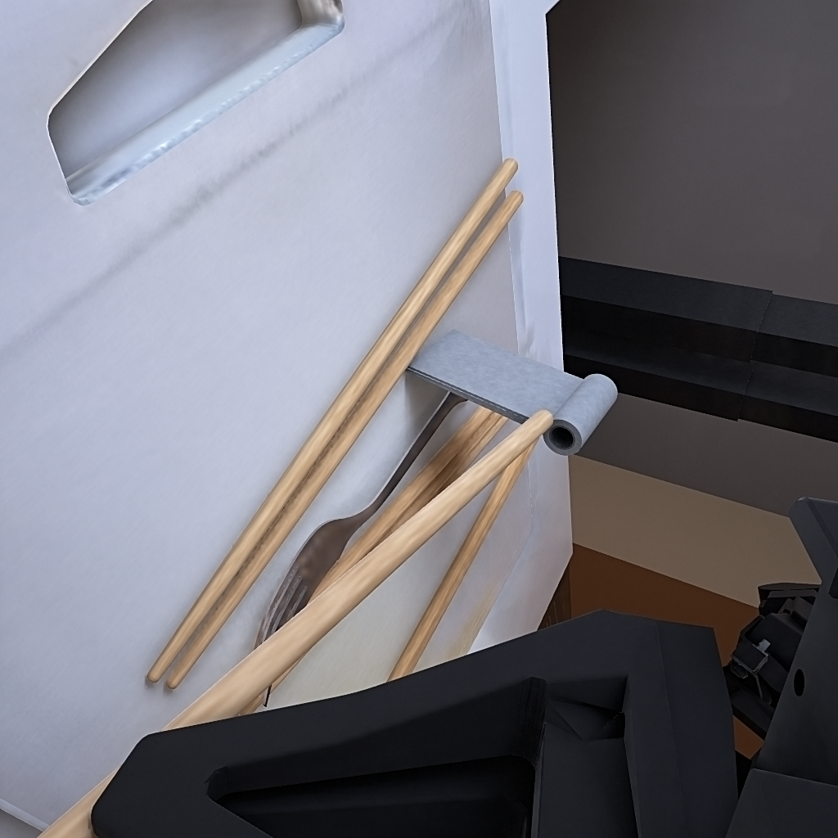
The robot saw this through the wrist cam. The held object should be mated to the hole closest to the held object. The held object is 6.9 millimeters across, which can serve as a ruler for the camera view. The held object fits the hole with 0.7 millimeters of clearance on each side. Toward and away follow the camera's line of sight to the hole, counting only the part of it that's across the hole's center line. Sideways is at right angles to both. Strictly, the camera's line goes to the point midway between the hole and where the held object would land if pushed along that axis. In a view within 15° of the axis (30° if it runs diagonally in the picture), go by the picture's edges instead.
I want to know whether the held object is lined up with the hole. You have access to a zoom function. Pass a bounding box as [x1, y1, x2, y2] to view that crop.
[480, 340, 600, 460]
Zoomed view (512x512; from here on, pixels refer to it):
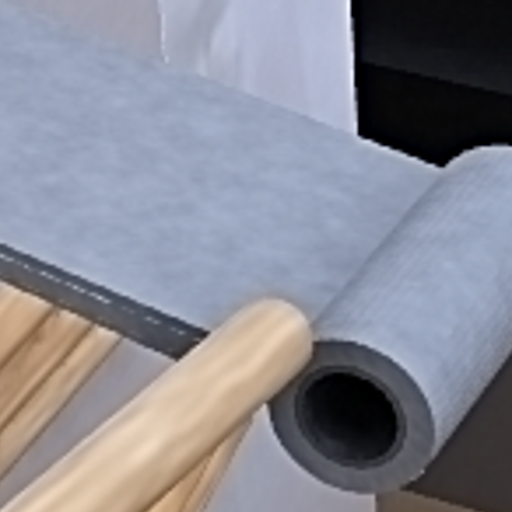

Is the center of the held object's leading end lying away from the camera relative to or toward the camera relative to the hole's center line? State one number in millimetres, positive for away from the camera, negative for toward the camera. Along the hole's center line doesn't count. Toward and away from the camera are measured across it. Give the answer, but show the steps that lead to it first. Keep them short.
Leading end at [277, 333], hole at [349, 417]
Gap along the axis ≈ 1.2 mm
Pushed straight in, it lands at [283, 327]
Its miss has a component of 29.0 px toward the camera
Scale that way ≈ 9.76 px/mm
Offset = 29.0 / 9.76 = 3.0 mm
=> -3.0

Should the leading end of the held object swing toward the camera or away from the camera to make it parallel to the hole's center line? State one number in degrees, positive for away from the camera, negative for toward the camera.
-9

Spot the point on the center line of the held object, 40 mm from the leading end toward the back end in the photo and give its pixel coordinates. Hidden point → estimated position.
[82, 505]

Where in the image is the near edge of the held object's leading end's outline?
[302, 304]

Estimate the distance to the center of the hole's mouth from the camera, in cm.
25.6 cm

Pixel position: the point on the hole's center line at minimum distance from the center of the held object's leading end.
[344, 424]
